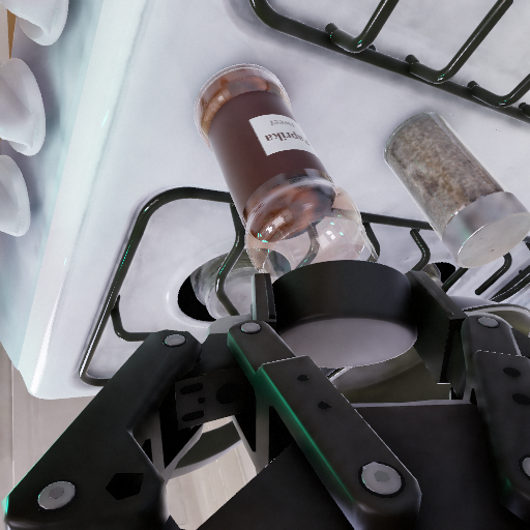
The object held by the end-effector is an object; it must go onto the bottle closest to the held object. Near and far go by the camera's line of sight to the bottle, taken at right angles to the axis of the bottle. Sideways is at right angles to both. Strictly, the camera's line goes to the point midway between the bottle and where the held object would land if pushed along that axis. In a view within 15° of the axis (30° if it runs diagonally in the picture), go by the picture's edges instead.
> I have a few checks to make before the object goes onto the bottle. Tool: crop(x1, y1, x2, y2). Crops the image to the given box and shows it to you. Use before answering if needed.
crop(170, 100, 430, 360)
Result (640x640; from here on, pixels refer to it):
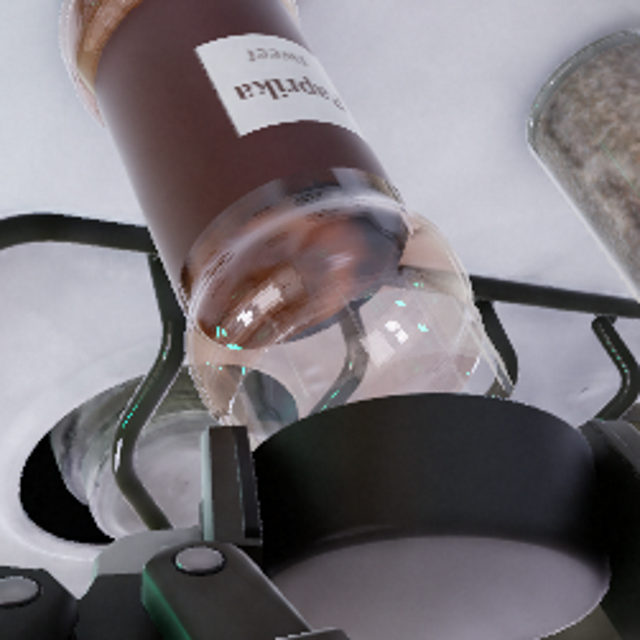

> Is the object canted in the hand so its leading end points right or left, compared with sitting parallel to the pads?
Right

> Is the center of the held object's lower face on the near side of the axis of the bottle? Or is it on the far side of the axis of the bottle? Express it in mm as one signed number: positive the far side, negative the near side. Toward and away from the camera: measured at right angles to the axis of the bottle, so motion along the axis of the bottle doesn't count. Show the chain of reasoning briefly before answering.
Leading end at [413, 479], bottle at [385, 440]
Gap along the axis ≈ 13.2 mm
Pushed straight on, it lands at [378, 409]
Its miss has a component of 30.8 px to the near side
Scale that way ≈ 3.35 px/mm
Offset = 30.8 / 3.35 = 9.2 mm
=> -9.2

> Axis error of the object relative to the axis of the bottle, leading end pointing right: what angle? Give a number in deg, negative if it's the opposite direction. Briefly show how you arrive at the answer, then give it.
Leading end at [413, 479]
10 mm back along its center line: [419, 543]
If it were straight, that would be at [443, 536]
The difference has a component of 24.8 px left
At about 7.22 px/mm, that's 24.8 / 7.22 = 3.4 mm
Its tail end leans asin(3.4 / 10) = 20° that way, so its leading end points right
=> 20

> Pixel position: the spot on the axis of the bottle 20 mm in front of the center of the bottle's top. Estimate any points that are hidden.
[438, 546]

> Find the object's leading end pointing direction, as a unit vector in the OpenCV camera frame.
[0.00, -0.87, 0.50]

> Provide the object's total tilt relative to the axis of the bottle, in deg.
20°
